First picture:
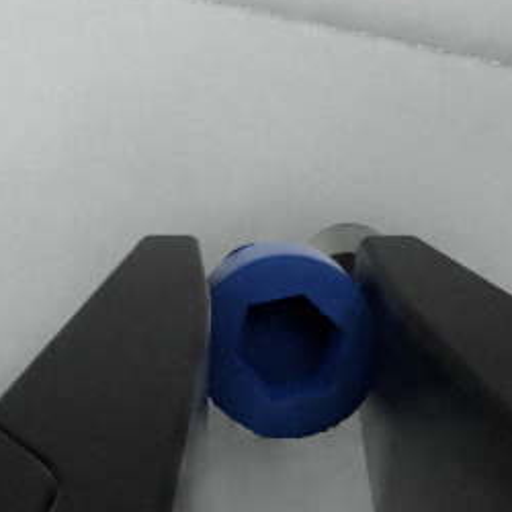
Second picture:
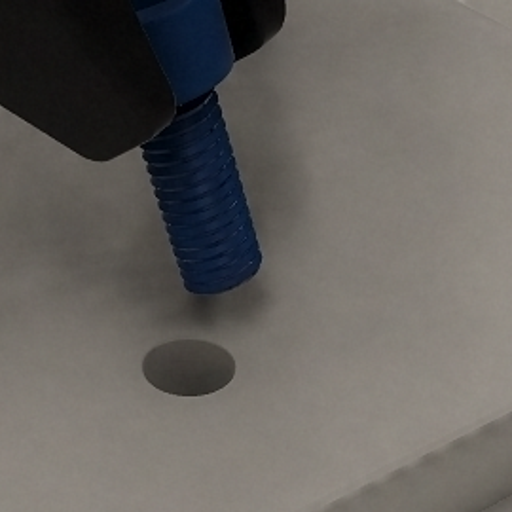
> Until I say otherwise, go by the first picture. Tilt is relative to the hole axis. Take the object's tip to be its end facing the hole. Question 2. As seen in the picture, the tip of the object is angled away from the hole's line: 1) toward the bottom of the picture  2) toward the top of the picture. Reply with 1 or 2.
2
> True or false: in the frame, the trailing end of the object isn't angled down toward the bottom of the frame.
False
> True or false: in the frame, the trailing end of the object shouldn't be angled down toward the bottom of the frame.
True
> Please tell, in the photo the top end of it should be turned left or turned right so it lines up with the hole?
left
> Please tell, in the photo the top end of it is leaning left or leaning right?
right
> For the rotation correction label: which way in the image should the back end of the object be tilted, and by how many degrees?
Left, 6°
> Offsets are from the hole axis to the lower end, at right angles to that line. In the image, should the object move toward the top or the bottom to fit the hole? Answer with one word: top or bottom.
top
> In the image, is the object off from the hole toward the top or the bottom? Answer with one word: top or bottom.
bottom
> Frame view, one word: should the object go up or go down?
up
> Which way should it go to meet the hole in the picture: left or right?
Right
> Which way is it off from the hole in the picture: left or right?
Left
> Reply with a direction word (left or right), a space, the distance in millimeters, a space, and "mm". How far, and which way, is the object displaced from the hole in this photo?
left 8.0 mm
